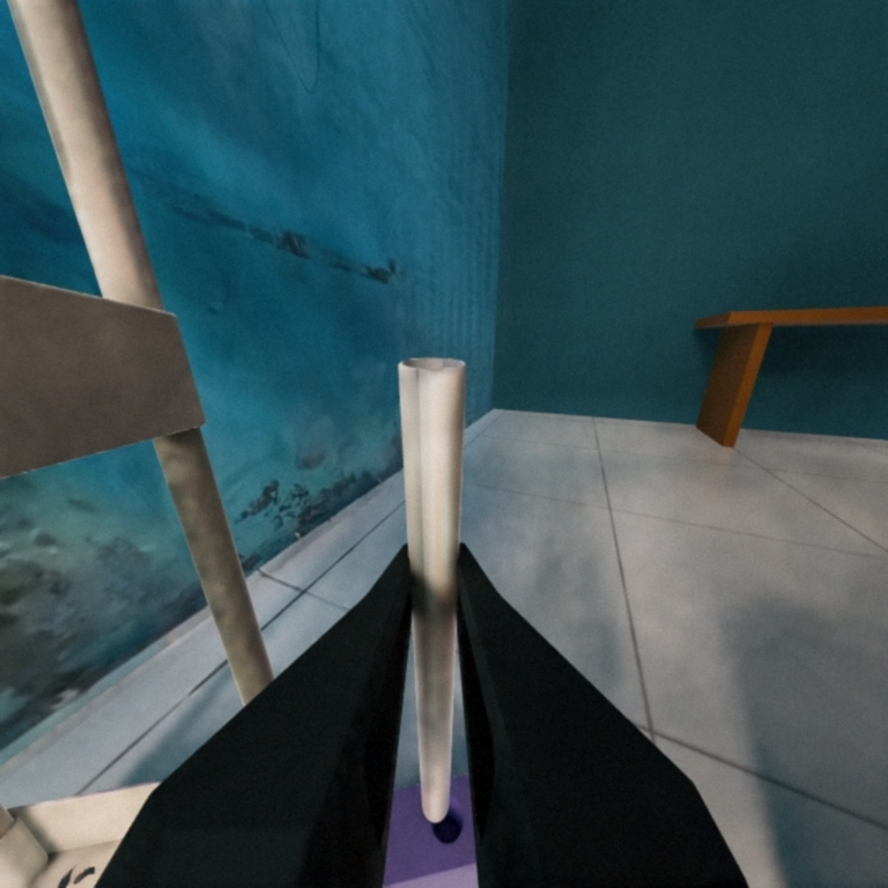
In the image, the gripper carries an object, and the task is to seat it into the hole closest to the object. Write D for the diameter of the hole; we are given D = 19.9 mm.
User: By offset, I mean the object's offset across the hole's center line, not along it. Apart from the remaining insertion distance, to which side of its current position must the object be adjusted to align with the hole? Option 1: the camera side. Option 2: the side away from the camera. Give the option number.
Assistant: 2
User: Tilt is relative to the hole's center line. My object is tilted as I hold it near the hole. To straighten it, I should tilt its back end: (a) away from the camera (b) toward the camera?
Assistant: a
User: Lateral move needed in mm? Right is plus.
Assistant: 6.7 mm
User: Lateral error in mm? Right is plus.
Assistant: -6.7 mm
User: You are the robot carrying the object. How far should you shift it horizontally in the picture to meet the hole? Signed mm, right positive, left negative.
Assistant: +6.7 mm
